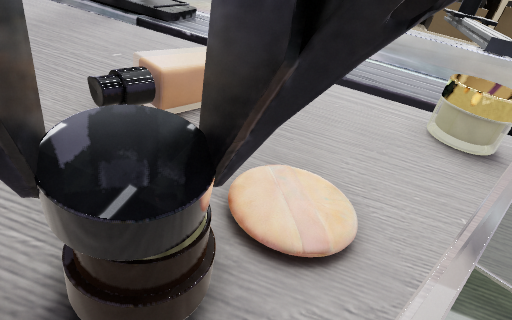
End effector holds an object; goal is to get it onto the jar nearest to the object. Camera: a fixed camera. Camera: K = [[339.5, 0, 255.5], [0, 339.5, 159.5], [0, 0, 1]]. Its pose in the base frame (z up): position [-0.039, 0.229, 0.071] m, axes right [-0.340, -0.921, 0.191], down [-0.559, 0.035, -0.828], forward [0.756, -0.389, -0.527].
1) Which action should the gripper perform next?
Swing the object's upper end 9° away from the camera, pivoting on its lower end. Move the object 3.5 mm right and 2.6 mm toward the camera. Then push it straight on.
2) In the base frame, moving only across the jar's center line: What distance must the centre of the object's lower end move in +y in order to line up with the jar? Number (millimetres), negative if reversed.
-3.2
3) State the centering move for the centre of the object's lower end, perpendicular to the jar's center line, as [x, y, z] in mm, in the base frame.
[-2.9, -3.2, 0.0]
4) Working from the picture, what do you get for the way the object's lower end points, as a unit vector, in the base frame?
[0.16, -0.01, -0.99]
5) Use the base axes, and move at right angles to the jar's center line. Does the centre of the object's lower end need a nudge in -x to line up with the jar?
Yes
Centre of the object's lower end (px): [132, 192]
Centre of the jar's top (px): [144, 210]
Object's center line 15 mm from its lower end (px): [132, 154]
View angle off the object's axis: 42°
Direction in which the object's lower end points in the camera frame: [-0.23, 0.73, 0.65]
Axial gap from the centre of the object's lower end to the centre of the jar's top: 4.6 mm
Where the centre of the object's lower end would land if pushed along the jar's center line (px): [132, 204]
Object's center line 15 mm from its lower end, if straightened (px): [132, 149]
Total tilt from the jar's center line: 9°
